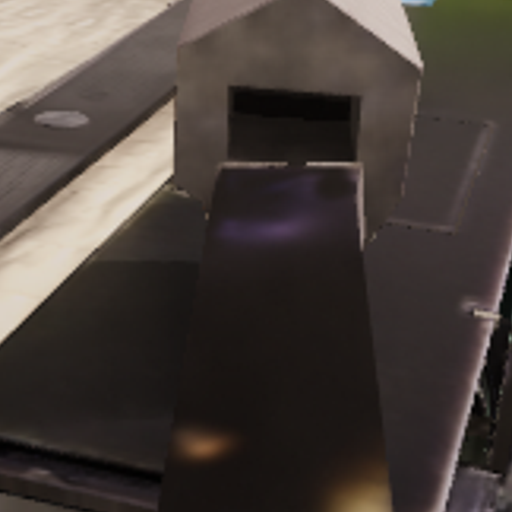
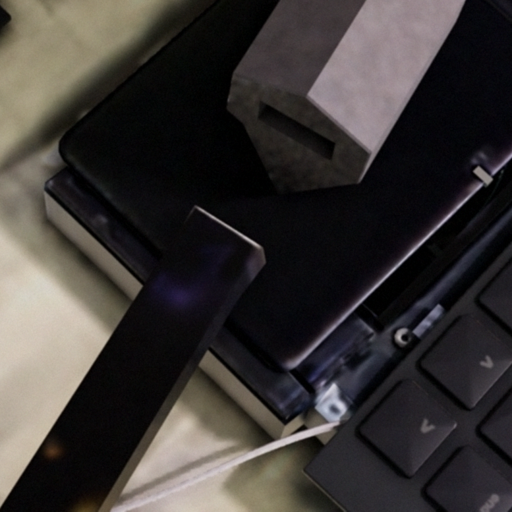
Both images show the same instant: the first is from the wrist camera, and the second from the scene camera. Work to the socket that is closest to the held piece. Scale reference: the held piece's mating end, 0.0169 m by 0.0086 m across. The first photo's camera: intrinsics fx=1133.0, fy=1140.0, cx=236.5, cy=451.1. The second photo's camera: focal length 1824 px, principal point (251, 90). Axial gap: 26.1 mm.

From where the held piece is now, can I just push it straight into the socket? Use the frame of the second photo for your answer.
No. Turn the held piece 7 degrees clockwise, as seen from its back end. Then guide it straight in.
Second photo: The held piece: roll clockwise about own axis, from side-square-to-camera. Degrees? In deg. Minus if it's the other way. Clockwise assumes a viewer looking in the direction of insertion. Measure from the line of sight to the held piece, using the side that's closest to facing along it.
-13
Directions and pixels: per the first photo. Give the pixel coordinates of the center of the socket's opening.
(293, 128)
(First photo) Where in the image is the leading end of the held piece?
(292, 197)
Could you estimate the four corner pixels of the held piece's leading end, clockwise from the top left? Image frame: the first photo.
(218, 164), (364, 159), (364, 228), (222, 232)
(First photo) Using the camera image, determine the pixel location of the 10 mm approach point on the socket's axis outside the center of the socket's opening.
(293, 153)
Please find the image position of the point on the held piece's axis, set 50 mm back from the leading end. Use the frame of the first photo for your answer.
(284, 440)
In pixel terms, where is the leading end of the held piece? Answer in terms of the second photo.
(231, 232)
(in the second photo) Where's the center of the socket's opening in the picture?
(296, 131)
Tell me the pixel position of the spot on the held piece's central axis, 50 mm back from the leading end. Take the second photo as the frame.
(98, 442)
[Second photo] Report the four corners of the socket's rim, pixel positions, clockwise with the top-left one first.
(260, 100), (336, 144), (330, 161), (255, 118)
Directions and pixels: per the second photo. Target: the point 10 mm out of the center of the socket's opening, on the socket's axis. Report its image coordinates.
(272, 169)
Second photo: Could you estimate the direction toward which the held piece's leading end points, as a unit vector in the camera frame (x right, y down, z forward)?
[0.51, -0.79, 0.34]
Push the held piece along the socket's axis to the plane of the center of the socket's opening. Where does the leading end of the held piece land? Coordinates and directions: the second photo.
(295, 130)
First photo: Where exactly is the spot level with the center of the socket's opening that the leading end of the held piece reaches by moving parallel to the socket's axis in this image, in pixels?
(292, 126)
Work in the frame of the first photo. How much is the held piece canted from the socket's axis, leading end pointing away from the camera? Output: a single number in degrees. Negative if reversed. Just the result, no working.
-1
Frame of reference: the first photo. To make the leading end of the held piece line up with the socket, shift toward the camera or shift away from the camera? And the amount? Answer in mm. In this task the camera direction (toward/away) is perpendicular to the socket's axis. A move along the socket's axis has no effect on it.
Away, 0.3 mm
